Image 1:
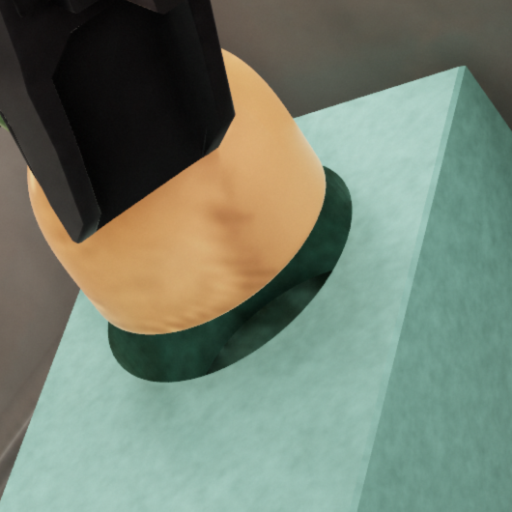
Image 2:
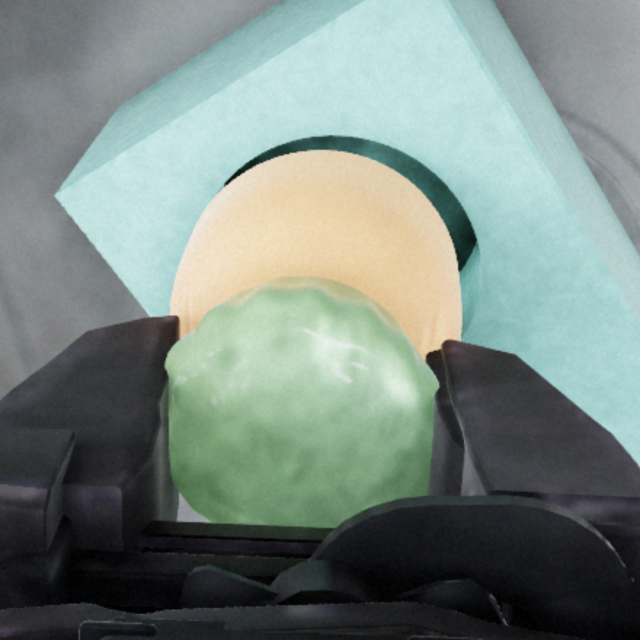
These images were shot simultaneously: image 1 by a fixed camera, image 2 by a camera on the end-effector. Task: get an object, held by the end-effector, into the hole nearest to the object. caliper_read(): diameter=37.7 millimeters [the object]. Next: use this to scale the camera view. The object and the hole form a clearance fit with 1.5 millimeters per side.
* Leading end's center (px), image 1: (207, 237)
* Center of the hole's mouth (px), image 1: (226, 269)
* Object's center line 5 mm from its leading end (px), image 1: (190, 211)
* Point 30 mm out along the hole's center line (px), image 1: (105, 120)
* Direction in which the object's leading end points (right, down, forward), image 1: [0.51, 0.71, 0.48]
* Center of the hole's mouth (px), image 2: (337, 272)
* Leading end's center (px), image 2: (322, 280)
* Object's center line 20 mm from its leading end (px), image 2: (310, 349)
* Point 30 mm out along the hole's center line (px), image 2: (312, 389)
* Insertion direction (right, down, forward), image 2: [0.13, -0.53, 0.84]
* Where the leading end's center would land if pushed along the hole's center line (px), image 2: (326, 263)
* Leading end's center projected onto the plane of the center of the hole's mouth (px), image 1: (226, 259)
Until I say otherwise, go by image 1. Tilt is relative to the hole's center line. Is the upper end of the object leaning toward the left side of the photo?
No
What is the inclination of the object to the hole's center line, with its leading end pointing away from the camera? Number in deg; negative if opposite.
1.4
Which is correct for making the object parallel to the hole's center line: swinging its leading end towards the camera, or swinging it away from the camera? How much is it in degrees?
1.4° towards
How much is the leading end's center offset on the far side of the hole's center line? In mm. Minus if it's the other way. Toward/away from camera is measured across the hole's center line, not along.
1.9
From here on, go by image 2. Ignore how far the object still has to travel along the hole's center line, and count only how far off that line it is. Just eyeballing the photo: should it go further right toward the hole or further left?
It should go further right.
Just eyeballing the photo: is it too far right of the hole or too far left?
It's too far left.
